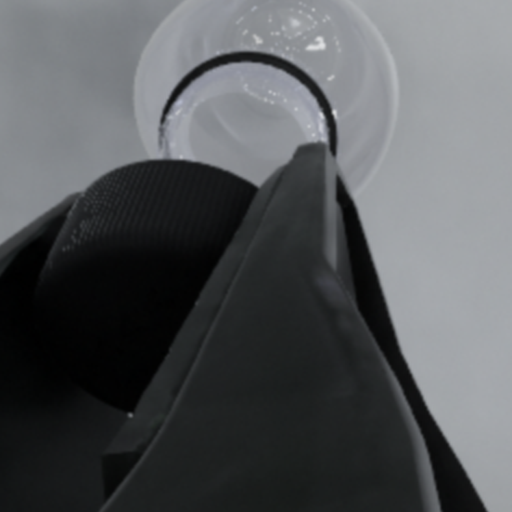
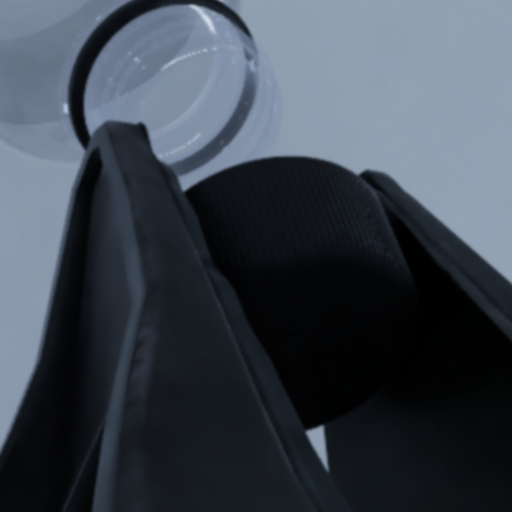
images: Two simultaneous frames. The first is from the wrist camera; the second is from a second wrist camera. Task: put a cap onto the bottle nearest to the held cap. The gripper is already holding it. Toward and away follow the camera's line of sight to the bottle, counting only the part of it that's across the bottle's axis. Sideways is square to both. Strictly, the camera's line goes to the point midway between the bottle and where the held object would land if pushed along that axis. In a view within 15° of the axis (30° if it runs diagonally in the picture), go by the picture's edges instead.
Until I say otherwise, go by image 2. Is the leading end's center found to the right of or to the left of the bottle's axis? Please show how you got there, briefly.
Leading end at (262, 254), bottle at (206, 126)
Gap along the axis ≈ 29.5 mm
Pushed straight on, it lands at (166, 147)
Its miss has a component of 43.5 px to the left
Scale that way ≈ 7.27 px/mm
Offset = 43.5 / 7.27 = 6.0 mm
Answer: left

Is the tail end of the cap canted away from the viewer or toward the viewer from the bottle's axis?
away
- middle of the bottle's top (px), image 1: (239, 161)
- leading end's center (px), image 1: (184, 261)
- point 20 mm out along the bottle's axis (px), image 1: (225, 199)
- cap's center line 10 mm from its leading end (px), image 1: (167, 319)
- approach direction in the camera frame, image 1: [0.12, -0.28, 0.95]
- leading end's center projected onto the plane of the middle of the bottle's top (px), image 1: (215, 192)
